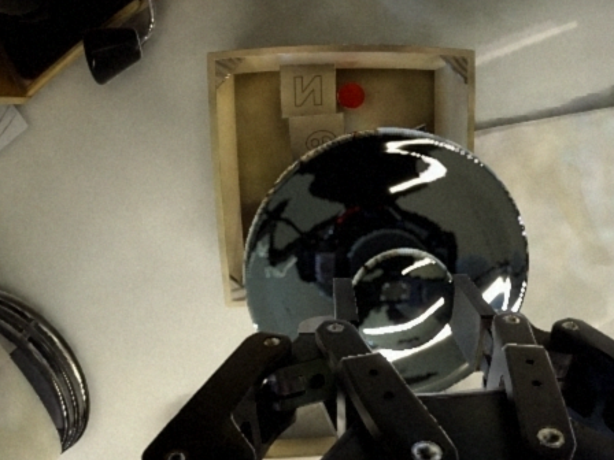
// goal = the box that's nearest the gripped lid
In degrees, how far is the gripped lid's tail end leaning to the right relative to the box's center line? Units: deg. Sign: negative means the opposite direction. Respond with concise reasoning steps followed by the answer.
Leading end at [387, 270]
30 mm back along its center line: [398, 294]
If it were straight, that would be at [401, 295]
The difference has a component of 3.1 px to the left
At about 2.47 px/mm, that's 3.1 / 2.47 = 1.3 mm
Its tail end leans asin(1.3 / 30) = 2° that way, so its leading end points to the right
Answer: -2
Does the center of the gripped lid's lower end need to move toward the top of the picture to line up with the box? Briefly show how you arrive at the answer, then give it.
Leading end at [387, 270], box at [347, 177]
Gap along the axis ≈ 25.2 mm
Pushed straight on, it lands at [378, 255]
Its miss has a component of 78.1 px toward the bottom of the picture
Scale that way ≈ 1.97 px/mm
Offset = 78.1 / 1.97 = 39.6 mm
Answer: Yes
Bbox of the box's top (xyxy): [202, 49, 475, 309]
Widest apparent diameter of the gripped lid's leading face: 273 px
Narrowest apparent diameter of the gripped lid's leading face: 258 px
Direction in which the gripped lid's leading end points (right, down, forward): [-0.01, -0.36, 0.93]
